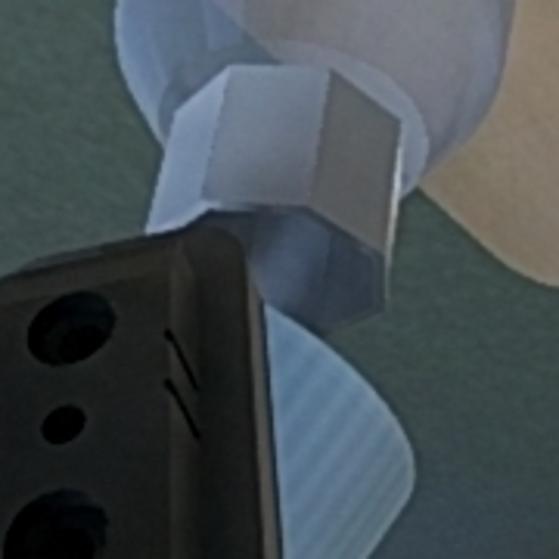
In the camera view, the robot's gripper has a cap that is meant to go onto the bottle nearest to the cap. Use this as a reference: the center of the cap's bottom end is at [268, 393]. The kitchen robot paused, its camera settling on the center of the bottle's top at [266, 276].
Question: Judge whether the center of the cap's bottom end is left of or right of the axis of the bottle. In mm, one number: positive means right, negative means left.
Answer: 2.4
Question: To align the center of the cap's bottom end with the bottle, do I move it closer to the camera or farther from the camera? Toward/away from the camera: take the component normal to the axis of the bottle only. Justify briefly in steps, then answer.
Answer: Leading end at [268, 393], bottle at [266, 276]
Gap along the axis ≈ 17.4 mm
Pushed straight on, it lands at [293, 248]
Its miss has a component of 32.0 px closer to the camera
Scale that way ≈ 5.04 px/mm
Offset = 32.0 / 5.04 = 6.3 mm
Answer: Farther
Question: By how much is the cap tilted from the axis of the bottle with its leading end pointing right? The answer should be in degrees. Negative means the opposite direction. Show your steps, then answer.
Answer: Leading end at [268, 393]
10 mm back along its center line: [210, 471]
If it were straight, that would be at [252, 487]
The difference has a component of 43.7 px left
At about 10.49 px/mm, that's 43.7 / 10.49 = 4.2 mm
Its rear end leans asin(4.2 / 10) = 25° that way, so its leading end points right
Answer: 25
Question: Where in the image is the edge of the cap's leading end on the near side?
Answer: [283, 310]
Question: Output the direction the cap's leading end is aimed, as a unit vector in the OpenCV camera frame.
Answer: [0.56, -0.75, 0.35]
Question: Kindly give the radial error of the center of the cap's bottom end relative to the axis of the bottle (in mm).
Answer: 6.8 mm
